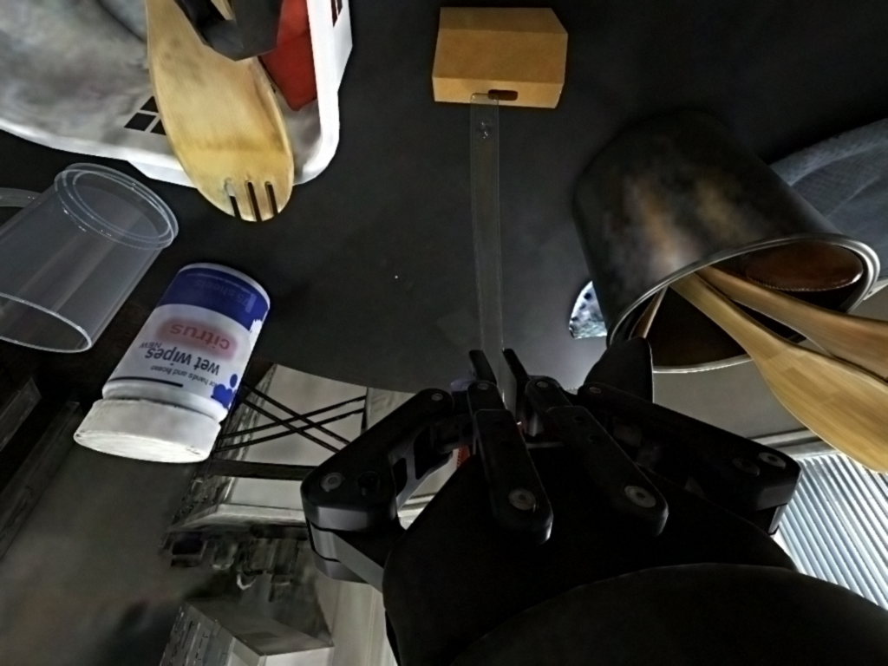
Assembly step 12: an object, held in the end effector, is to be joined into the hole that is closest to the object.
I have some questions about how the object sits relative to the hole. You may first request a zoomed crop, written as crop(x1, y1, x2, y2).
crop(410, 60, 540, 190)
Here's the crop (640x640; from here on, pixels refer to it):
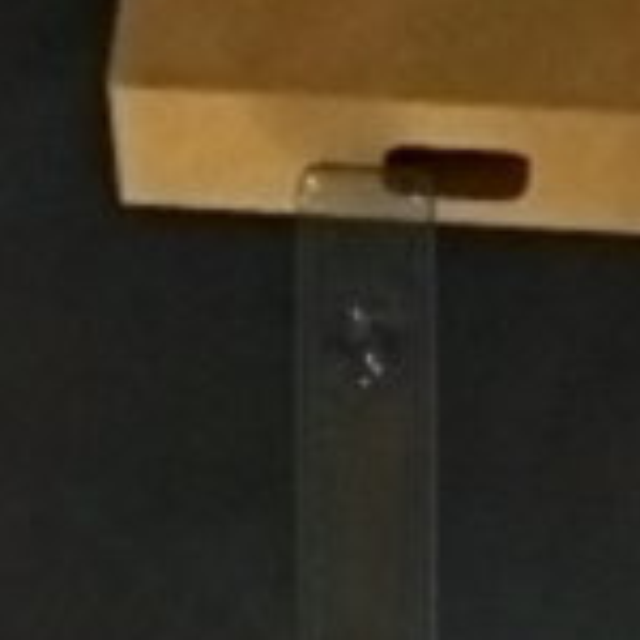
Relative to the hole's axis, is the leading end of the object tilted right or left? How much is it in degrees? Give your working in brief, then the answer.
Leading end at (365, 178)
50 mm back along its center line: (374, 588)
If it were straight, that would be at (319, 575)
The difference has a component of 55.7 px right
At about 9.01 px/mm, that's 55.7 / 9.01 = 6.2 mm
Its rear end leans asin(6.2 / 50) = 7° that way, so its leading end points left
Answer: left, 7 degrees
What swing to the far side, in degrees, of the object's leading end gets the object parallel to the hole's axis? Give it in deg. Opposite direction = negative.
3
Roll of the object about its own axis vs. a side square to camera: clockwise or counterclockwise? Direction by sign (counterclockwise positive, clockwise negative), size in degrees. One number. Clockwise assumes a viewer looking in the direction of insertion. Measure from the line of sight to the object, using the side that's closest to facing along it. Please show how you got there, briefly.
Across its leading end, its midline runs from (299, 174) to (432, 181)
Square to the camera, that would run from (298, 186) to (433, 170)
So it's rolled about 12° clockwise
Answer: -12
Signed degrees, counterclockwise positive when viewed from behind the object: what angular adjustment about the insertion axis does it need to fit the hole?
+7
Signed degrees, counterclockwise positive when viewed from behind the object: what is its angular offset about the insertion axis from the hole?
-7
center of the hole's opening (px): (455, 174)
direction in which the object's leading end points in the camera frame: [-0.01, -0.99, 0.10]
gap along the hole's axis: 1.5 mm
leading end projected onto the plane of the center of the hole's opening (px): (367, 167)
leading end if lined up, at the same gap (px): (454, 185)
